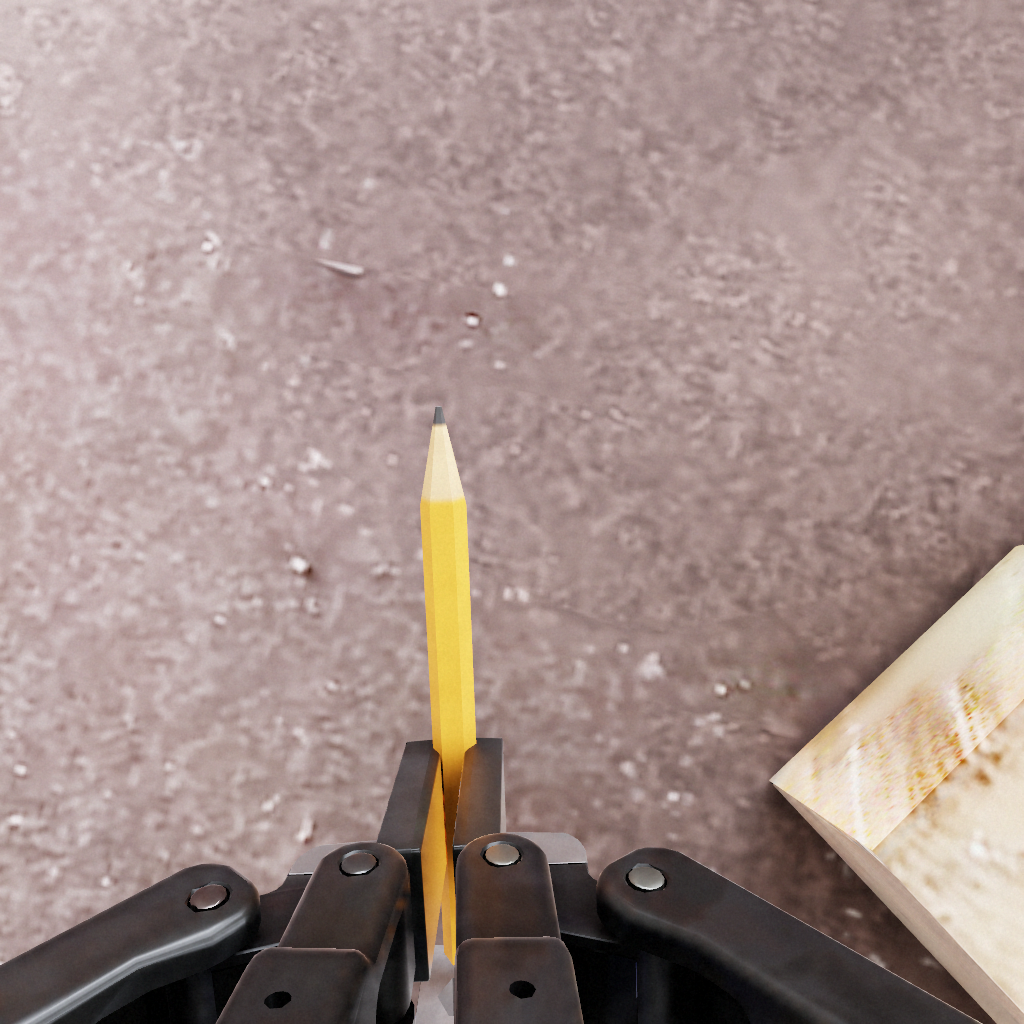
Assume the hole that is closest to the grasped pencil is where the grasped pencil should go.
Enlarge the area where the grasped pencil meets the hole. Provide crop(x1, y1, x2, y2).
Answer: crop(400, 904, 520, 1024)
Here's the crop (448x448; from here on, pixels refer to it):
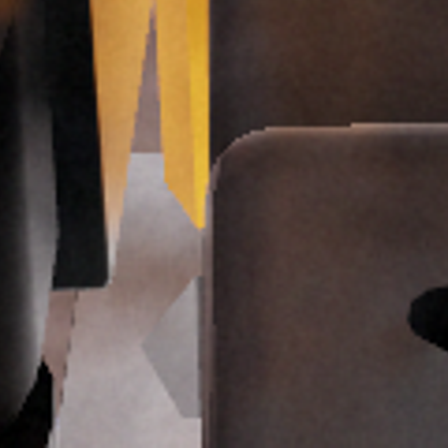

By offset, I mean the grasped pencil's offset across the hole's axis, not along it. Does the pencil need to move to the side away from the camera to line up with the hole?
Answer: No

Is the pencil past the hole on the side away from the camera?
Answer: Yes

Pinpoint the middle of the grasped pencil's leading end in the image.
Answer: (240, 179)

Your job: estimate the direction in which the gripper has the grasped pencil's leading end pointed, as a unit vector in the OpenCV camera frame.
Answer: [0.03, 0.98, 0.21]

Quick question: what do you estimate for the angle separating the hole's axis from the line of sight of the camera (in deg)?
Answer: 46 deg

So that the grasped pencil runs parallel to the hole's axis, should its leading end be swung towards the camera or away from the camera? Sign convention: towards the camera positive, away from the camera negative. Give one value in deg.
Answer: -2

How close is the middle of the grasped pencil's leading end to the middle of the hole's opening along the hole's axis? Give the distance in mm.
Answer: 6.2 mm

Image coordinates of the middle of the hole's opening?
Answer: (238, 344)

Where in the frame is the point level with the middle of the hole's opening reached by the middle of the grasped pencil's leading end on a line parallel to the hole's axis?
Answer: (243, 281)
